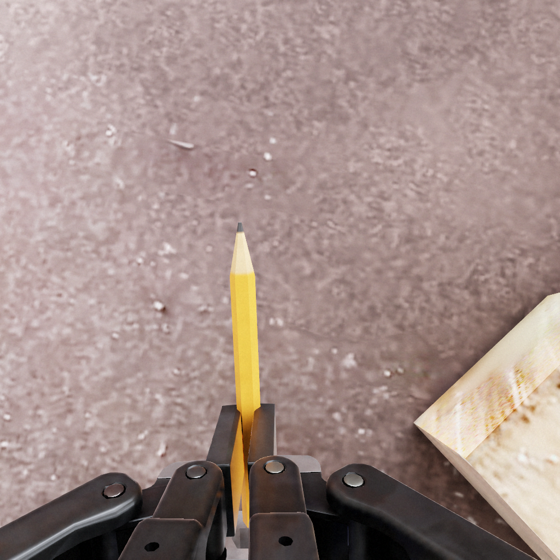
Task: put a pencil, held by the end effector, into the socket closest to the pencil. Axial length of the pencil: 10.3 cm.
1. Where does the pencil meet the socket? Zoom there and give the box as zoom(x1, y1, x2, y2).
zoom(200, 460, 300, 560)
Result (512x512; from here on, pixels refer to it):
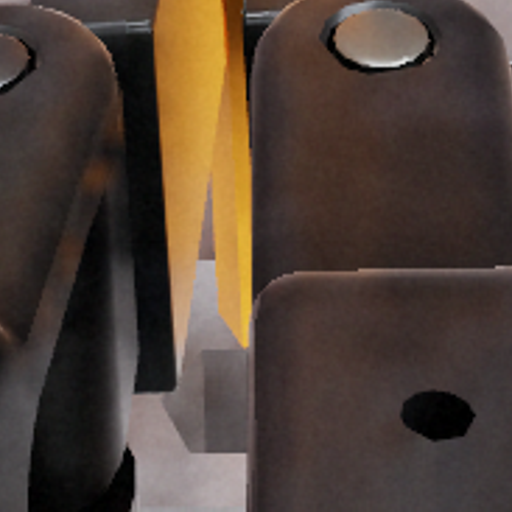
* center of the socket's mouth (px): [233, 400]
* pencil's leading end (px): [275, 310]
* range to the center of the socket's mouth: 18.4 cm
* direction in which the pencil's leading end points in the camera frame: [0.03, 0.98, 0.21]
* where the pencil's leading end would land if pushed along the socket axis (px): [277, 375]

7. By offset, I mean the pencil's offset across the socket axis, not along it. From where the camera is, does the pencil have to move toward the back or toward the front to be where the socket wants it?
front

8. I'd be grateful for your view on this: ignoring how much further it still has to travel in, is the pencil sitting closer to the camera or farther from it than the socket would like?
farther

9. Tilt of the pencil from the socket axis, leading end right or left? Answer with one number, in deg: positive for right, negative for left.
1

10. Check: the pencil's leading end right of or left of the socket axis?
right
